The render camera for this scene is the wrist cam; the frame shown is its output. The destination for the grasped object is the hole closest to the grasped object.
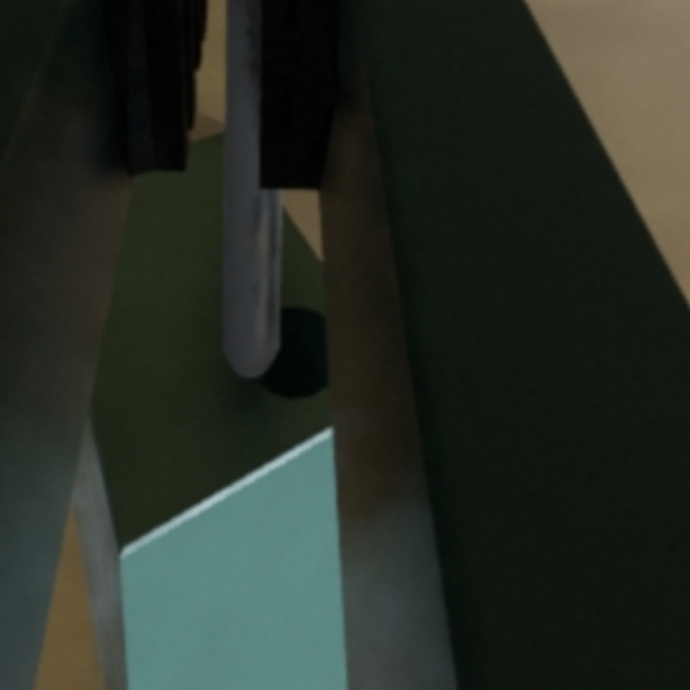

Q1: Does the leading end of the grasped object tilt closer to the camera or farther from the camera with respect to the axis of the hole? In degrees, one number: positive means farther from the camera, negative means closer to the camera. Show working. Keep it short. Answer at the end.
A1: If it were straight, the grasped object would be seen about 44° from end-on
It's seen about 44° from end-on
Its tail end leans 44 - 44 = 0°
=> 0
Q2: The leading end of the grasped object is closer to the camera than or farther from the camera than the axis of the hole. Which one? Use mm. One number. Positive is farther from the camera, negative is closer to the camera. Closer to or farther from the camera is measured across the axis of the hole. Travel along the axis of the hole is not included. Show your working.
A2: Leading end at x=250, y=358, hole at x=294, y=349
Gap along the axis ≈ 1.8 mm
Pushed straight in, it lands at x=251, y=371
Its miss has a component of 18.2 px closer to the camera
Scale that way ≈ 7.49 px/mm
Offset = 18.2 / 7.49 = 2.4 mm
=> -2.4
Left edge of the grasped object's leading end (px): x=224, y=358
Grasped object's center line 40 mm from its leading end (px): x=254, y=55
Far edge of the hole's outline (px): x=291, y=306
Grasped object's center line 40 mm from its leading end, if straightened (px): x=235, y=55
